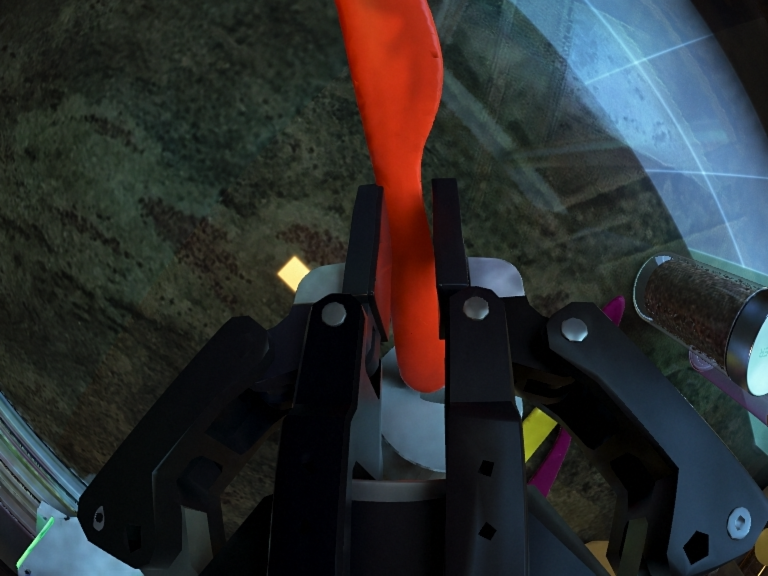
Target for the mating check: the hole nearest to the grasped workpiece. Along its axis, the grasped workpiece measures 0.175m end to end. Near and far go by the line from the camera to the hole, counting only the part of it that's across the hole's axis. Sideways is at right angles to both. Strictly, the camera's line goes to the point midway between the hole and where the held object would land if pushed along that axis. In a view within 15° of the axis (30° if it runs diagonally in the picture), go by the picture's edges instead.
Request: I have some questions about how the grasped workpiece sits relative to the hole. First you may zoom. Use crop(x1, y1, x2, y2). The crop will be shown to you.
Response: crop(320, 260, 520, 460)
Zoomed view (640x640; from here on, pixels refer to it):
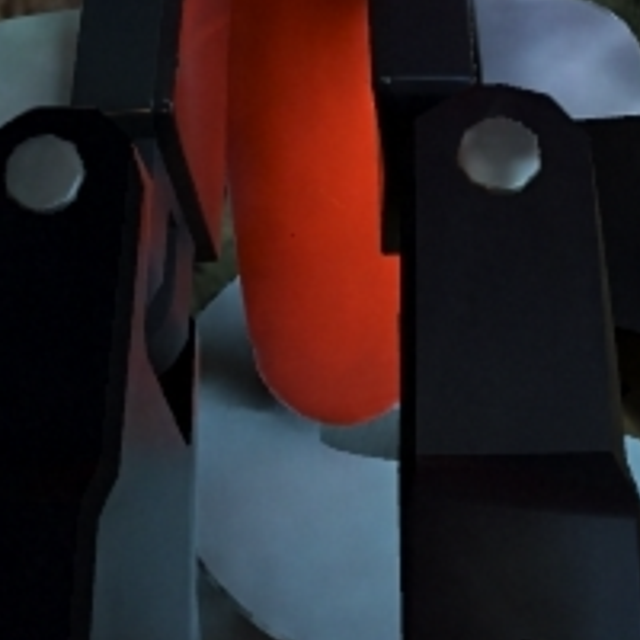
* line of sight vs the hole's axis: 30.1 deg
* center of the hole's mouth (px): [410, 434]

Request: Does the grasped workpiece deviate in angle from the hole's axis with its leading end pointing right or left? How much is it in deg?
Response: right, 16.9 deg

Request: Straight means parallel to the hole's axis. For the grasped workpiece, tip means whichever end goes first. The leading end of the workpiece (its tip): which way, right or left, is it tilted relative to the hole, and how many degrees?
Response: Right, 16.9°
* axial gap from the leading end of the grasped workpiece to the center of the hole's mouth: 0.2 mm
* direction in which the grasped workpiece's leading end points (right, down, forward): [0.15, 0.80, 0.58]
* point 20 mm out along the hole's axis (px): [449, 352]

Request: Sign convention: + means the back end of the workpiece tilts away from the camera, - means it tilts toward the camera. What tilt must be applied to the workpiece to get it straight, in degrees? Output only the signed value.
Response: -4.7
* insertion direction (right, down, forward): [-0.08, 0.67, 0.73]
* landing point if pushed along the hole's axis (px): [346, 422]
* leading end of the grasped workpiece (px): [347, 421]
